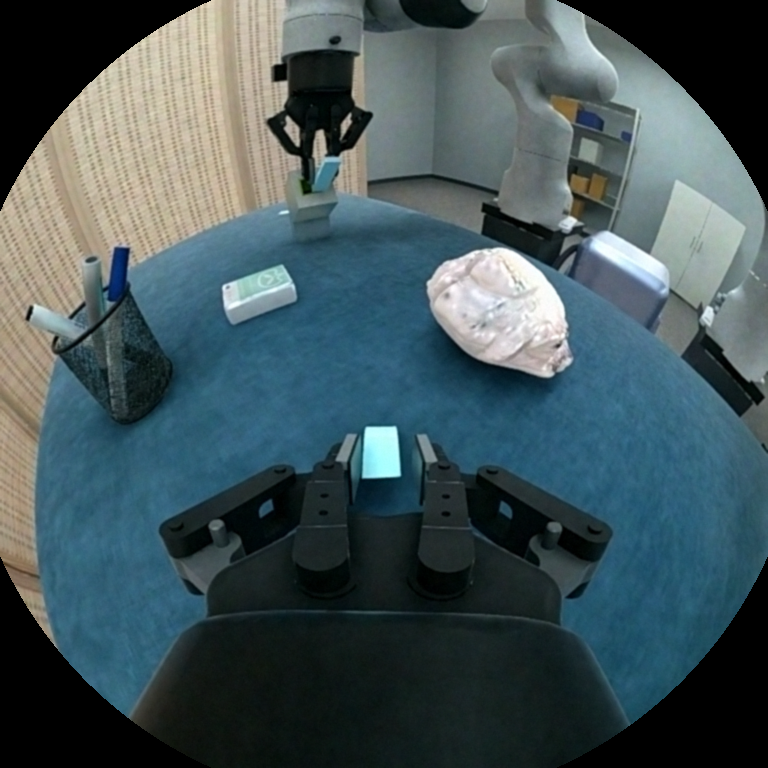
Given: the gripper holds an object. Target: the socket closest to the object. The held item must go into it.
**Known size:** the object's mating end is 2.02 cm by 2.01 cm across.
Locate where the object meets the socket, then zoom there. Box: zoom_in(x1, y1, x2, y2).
zoom_in(270, 110, 370, 210)
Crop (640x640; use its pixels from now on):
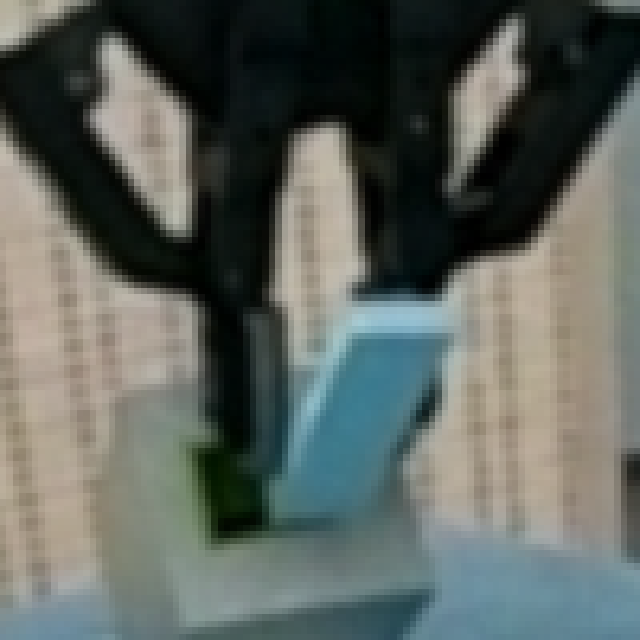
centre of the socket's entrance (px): (257, 485)
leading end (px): (312, 484)
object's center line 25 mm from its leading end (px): (340, 430)
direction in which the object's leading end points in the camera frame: [-0.41, -0.17, 0.90]
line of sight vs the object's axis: 30.4°
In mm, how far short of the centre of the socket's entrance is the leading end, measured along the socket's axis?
Hard to tell at this size: probably 0 to 38 mm. A closer look would settle it.
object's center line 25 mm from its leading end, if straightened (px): (339, 431)
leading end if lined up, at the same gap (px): (258, 484)
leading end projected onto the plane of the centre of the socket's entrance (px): (311, 486)
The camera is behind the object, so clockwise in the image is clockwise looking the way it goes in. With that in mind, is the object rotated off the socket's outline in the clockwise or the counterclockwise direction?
It's rotated off in the clockwise direction.
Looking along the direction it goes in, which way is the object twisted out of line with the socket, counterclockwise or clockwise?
It's twisted 9.4° clockwise out of line.
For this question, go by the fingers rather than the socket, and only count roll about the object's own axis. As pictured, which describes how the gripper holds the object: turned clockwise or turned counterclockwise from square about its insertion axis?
It's held turned clockwise from square.
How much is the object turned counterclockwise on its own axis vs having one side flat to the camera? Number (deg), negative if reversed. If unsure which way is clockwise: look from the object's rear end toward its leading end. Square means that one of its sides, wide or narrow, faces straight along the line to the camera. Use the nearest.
26.0
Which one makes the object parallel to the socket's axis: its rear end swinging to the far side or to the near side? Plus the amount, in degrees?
near side, 0.6°
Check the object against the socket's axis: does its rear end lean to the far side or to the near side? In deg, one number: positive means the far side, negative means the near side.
0.6
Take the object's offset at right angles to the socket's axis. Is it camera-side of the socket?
No.
